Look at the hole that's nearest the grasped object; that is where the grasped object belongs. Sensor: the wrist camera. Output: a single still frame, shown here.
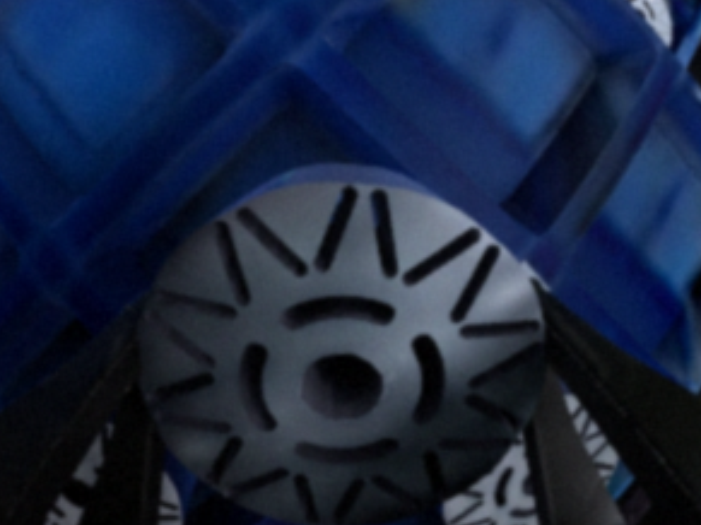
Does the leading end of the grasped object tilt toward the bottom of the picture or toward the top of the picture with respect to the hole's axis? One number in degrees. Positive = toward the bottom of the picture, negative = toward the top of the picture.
-7
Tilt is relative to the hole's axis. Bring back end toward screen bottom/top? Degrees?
Toward screen top, 7°
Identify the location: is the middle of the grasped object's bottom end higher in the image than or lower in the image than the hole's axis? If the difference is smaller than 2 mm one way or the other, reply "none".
none
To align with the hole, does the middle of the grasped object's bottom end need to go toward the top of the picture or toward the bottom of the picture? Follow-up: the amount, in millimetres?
up, 0.7 mm
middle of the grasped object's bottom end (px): (340, 308)
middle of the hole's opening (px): (297, 282)
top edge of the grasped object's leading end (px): (340, 162)
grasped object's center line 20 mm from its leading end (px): (340, 340)
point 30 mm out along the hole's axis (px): (301, 305)
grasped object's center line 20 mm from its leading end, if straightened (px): (351, 330)
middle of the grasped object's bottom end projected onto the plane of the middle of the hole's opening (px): (328, 284)
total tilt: 9°
